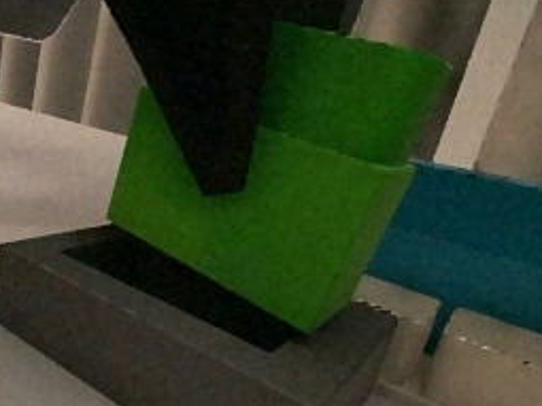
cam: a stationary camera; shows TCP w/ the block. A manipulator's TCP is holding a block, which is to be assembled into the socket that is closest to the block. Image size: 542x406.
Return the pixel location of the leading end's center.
(221, 259)

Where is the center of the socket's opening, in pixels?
(184, 280)

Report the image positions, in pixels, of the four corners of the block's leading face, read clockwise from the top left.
(104, 218), (164, 209), (348, 303), (308, 335)

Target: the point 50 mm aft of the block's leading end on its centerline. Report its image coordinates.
(292, 69)

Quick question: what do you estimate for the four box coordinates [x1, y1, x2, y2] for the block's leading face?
[104, 209, 348, 335]

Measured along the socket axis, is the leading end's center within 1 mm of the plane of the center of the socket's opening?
No

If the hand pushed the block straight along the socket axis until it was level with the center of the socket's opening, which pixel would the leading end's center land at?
(215, 284)

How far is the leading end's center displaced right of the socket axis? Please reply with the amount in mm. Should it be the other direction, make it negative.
8.3

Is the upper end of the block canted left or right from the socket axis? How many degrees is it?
Right, 6 deg

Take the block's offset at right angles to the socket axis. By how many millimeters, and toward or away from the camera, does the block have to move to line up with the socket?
2.7 mm toward the camera.

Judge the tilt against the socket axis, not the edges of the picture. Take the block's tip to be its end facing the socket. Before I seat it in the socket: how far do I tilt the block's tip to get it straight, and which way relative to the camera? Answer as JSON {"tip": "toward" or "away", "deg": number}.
{"tip": "toward", "deg": 3}

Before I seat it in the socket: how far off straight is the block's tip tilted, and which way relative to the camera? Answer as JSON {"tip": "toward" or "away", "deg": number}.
{"tip": "away", "deg": 3}

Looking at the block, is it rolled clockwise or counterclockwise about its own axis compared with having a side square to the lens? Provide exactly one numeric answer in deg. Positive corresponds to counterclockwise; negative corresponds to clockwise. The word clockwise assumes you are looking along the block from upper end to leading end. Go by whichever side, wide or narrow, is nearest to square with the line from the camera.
-23
